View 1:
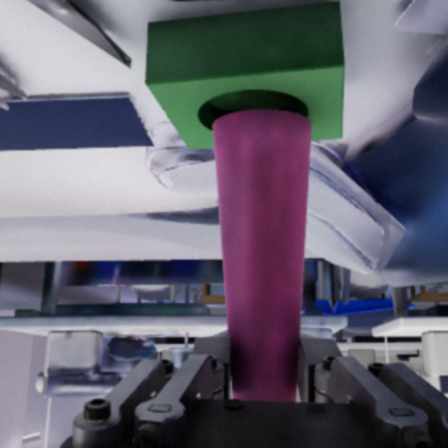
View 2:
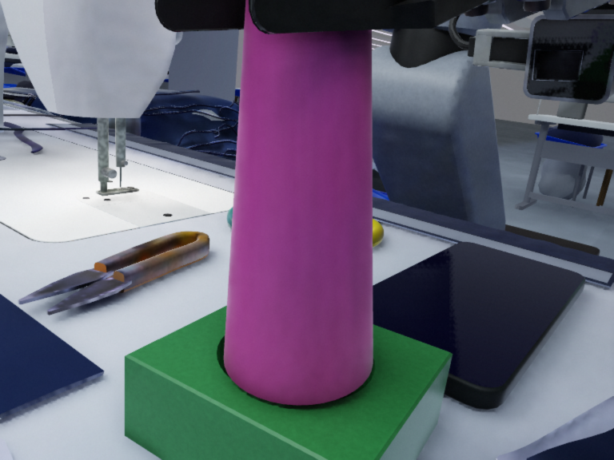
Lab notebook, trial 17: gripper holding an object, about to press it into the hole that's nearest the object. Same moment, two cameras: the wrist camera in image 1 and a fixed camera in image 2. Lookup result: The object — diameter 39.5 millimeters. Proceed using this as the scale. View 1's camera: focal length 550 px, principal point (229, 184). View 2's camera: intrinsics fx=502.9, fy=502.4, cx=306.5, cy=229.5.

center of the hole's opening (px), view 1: (253, 115)
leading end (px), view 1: (261, 126)
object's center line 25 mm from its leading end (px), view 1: (262, 187)
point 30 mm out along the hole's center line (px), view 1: (254, 188)
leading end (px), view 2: (298, 354)
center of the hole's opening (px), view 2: (296, 353)
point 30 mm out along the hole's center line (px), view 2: (308, 252)
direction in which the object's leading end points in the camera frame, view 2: [-0.03, 0.93, 0.36]
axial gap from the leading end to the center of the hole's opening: 2.8 mm
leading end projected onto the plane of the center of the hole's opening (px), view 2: (297, 363)
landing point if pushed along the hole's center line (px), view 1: (261, 119)
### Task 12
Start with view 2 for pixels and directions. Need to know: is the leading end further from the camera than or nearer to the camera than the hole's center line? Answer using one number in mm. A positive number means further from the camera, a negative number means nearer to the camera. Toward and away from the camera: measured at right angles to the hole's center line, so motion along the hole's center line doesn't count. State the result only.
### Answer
-5.1
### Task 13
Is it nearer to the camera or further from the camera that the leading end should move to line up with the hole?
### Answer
further
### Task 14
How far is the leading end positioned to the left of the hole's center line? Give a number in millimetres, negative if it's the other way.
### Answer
-0.6
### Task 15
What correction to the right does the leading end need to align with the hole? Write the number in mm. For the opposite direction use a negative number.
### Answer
-0.6
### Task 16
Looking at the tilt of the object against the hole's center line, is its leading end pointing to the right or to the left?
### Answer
right
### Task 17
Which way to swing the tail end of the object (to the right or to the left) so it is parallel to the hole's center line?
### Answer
right
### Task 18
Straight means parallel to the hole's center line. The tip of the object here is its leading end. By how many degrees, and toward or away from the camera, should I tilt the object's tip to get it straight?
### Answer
4 degrees, toward the camera.
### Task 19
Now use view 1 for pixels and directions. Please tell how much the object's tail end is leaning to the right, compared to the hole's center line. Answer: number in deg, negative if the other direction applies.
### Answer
-1
